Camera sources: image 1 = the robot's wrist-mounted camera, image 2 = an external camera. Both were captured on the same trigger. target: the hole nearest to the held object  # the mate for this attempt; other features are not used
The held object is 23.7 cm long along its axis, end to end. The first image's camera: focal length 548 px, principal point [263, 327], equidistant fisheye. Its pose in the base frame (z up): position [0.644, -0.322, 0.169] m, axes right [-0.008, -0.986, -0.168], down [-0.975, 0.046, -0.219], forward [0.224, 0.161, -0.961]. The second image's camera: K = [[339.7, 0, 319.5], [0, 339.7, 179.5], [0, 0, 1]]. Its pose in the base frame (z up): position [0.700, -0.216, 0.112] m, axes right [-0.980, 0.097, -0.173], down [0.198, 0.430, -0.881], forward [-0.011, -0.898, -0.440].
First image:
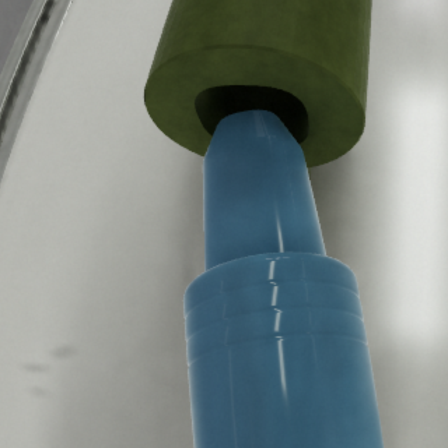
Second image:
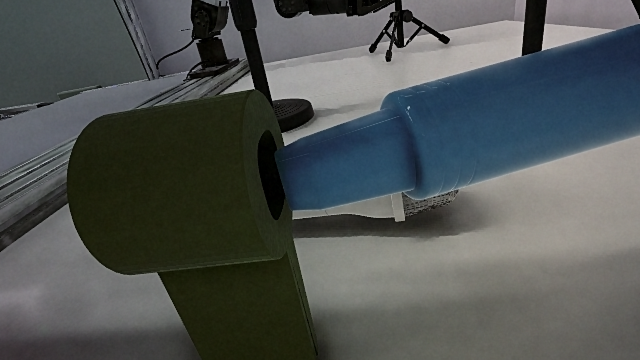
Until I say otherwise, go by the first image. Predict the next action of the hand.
Tilt the held object's rear end 13° left and 6° to the far side, pivoting on its leading end. Shift the held object 2.5 mm to the near side. Then slide it straight in.
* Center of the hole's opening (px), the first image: [252, 118]
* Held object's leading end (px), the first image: [250, 133]
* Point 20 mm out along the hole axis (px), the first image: [237, 202]
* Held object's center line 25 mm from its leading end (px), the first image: [263, 236]
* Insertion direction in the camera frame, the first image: [0.14, -0.97, 0.20]
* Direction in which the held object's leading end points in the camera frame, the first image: [-0.11, -0.96, 0.28]
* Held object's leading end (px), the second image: [281, 181]
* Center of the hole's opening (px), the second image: [272, 174]
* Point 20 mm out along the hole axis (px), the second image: [343, 164]
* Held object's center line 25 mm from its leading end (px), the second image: [365, 157]
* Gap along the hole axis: 2.1 mm
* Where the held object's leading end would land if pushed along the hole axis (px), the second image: [274, 182]
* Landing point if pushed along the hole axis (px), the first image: [252, 125]
